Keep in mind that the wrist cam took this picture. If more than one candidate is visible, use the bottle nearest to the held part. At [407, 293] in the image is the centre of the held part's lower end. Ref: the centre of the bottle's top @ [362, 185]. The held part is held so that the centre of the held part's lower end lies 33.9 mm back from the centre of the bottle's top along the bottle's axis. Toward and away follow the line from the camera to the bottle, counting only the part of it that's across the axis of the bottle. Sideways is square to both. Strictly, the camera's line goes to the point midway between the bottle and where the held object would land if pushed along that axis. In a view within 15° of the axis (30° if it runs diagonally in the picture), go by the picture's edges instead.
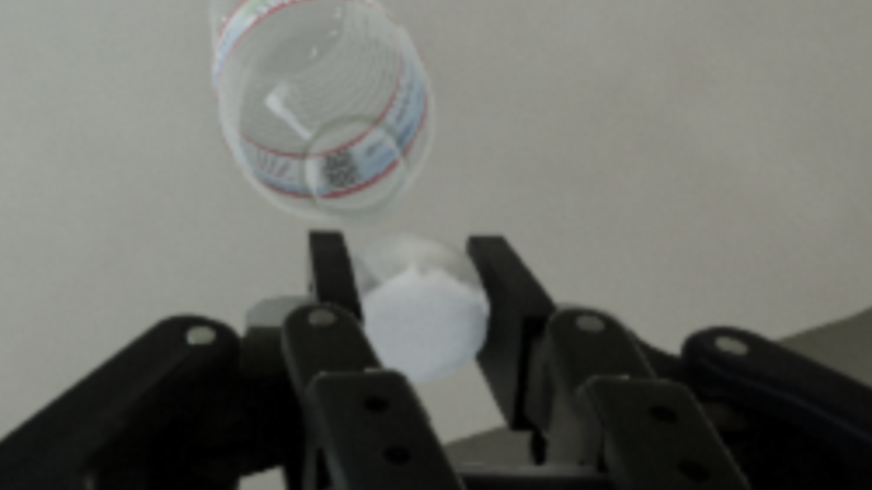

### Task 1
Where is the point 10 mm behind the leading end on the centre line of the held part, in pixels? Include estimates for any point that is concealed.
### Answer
[416, 323]

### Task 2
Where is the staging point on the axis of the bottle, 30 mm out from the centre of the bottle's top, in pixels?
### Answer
[392, 250]

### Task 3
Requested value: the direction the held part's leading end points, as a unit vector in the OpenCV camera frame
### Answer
[0.00, -0.40, 0.92]

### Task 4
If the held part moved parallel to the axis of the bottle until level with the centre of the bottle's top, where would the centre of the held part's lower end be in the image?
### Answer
[371, 214]

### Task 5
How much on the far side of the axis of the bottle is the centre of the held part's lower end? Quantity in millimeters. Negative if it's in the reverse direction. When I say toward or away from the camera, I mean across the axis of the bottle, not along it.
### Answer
+8.0

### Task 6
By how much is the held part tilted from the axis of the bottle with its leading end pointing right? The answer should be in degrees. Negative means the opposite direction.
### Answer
+4.7

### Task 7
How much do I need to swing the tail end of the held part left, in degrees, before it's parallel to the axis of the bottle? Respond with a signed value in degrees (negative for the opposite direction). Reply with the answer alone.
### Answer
-4.7
